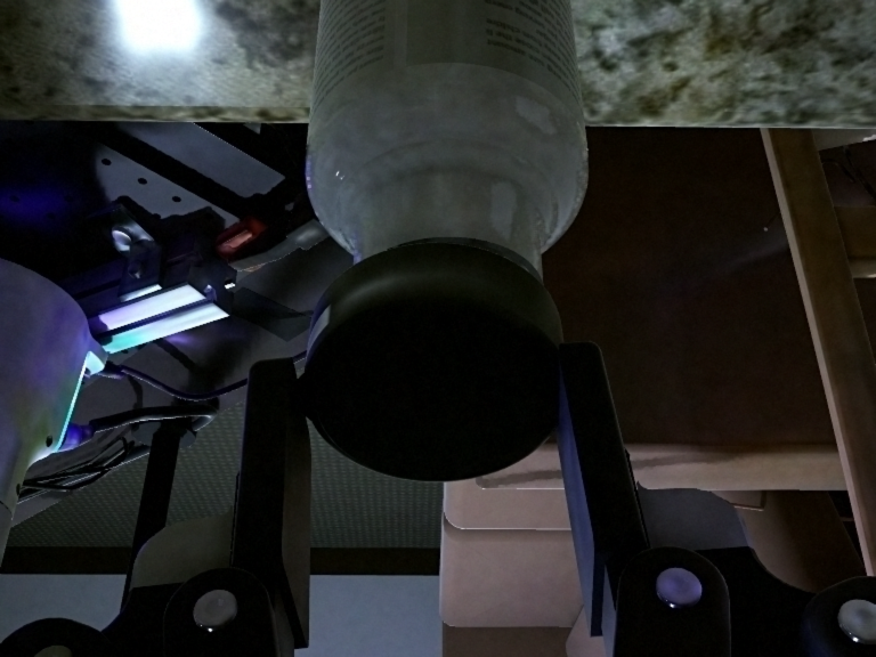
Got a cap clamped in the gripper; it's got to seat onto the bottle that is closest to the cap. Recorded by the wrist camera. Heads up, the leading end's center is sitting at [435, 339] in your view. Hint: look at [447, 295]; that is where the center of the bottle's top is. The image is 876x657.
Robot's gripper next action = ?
Tilt the cap's rear end 14° to the far side, pivoting on its leading end. Shift the cap 1.9 mm right. Then slide it straight on.
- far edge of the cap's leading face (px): [436, 422]
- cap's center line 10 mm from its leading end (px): [436, 385]
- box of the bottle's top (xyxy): [352, 236, 543, 345]
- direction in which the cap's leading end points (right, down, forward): [-0.01, -0.69, 0.73]
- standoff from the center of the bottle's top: 8.4 mm
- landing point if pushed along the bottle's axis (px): [435, 296]
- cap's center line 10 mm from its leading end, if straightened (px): [435, 394]
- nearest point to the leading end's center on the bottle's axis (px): [448, 339]
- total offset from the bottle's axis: 1.9 mm
